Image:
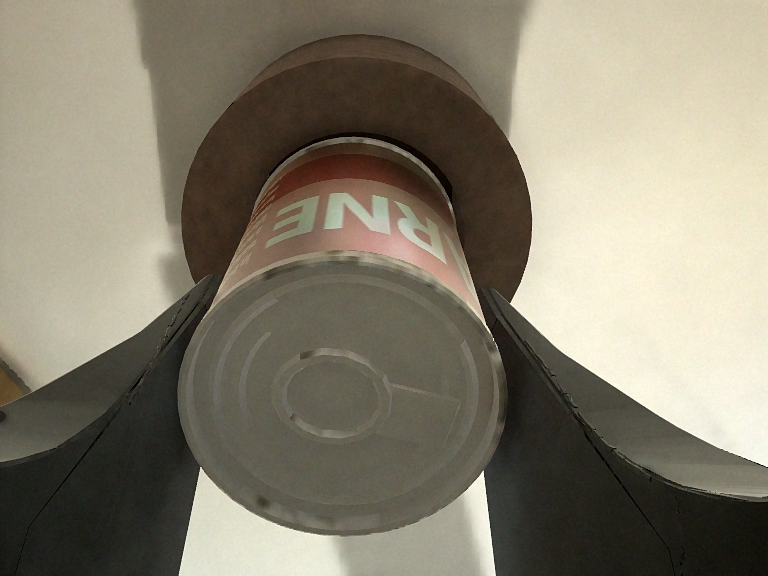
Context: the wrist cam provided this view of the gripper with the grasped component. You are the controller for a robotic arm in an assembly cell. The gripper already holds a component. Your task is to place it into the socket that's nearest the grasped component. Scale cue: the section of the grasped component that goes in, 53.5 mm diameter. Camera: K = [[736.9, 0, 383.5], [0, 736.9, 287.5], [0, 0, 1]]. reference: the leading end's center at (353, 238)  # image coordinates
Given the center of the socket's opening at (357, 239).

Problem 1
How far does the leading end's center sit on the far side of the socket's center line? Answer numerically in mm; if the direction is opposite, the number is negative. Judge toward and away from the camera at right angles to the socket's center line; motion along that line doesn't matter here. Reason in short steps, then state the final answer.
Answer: Leading end at (353, 238), socket at (357, 239)
Gap along the axis ≈ 2.1 mm
Pushed straight in, it lands at (354, 235)
Its miss has a component of 3.1 px closer to the camera
Scale that way ≈ 3.53 px/mm
Offset = 3.1 / 3.53 = 0.9 mm
Final answer: -0.9
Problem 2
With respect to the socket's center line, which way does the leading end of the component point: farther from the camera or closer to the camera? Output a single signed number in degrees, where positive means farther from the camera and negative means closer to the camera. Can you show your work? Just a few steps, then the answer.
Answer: If it were straight, the component would be seen about 21° from end-on
It's seen about 20° from end-on
Its back end leans 21 - 20 = 1° closer to the camera, so its leading end points farther from the camera
Final answer: 1
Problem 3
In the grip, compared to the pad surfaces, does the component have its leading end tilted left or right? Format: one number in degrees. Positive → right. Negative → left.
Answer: 0
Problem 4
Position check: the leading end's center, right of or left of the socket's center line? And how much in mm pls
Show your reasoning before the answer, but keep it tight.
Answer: Leading end at (353, 238), socket at (357, 239)
Gap along the axis ≈ 2.1 mm
Pushed straight in, it lands at (354, 235)
Its miss has a component of 3.5 px left
Scale that way ≈ 3.79 px/mm
Offset = 3.5 / 3.79 = 0.9 mm
Final answer: Left, 0.9 mm
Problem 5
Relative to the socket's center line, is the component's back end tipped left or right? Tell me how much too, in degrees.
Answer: 0°
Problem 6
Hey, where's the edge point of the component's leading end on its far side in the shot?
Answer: (347, 329)
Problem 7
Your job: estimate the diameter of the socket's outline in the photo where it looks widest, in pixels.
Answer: 216 px
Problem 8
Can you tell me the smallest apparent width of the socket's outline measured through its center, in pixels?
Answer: 200 px
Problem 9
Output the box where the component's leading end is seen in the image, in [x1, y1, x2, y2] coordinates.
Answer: [250, 136, 456, 329]
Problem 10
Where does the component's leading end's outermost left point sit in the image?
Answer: (250, 231)
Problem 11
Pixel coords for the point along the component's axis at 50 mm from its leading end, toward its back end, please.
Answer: (349, 324)
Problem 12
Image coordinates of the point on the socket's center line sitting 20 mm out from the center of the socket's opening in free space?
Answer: (355, 269)
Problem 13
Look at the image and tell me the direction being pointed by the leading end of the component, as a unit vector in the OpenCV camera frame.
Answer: [-0.02, -0.41, 0.91]
